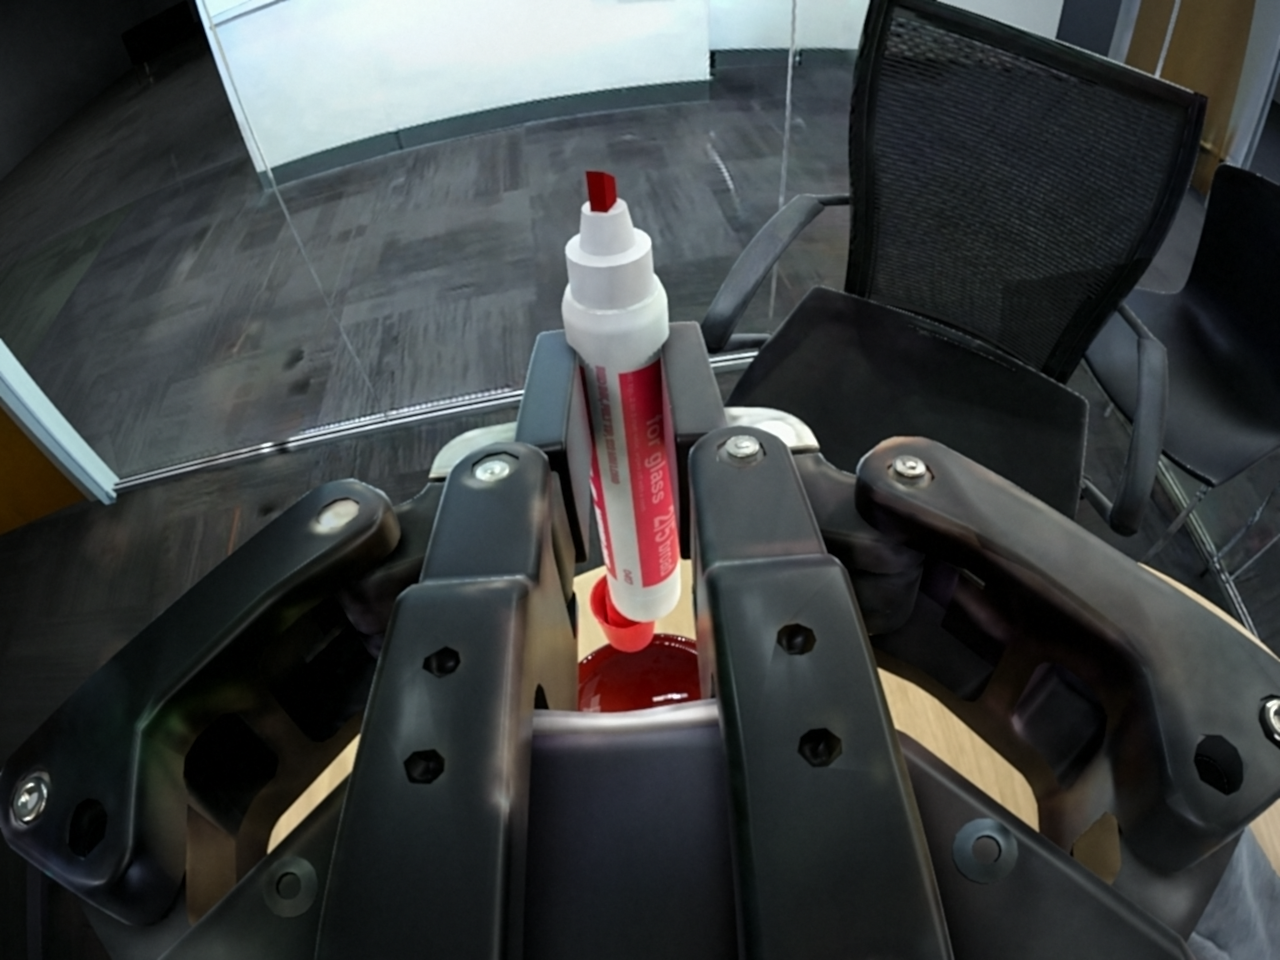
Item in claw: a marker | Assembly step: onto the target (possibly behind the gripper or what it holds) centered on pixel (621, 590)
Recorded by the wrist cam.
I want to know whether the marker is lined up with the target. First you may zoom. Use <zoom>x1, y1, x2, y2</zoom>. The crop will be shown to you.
<zoom>590, 520, 740, 670</zoom>
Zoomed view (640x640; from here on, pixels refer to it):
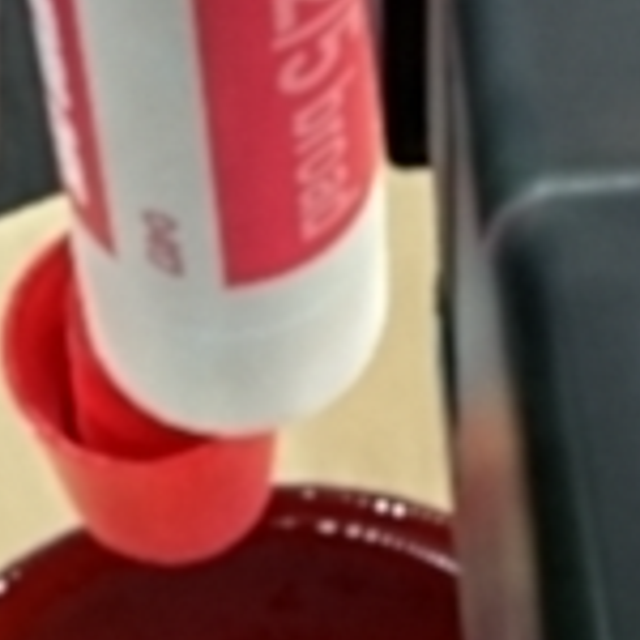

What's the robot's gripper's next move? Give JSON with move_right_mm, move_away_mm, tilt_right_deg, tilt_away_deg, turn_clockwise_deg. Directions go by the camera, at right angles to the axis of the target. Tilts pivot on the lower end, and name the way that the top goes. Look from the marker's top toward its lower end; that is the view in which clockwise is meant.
{"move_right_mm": -6.2, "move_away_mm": 3.5, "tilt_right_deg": -1, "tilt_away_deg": -4, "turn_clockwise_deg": 0}

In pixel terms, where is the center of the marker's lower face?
[237, 309]

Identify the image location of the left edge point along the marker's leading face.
[91, 333]

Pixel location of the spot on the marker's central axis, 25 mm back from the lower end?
[211, 75]

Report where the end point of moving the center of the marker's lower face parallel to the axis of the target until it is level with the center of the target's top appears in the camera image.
[240, 329]

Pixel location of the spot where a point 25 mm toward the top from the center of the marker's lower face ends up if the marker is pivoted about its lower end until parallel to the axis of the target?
[208, 103]
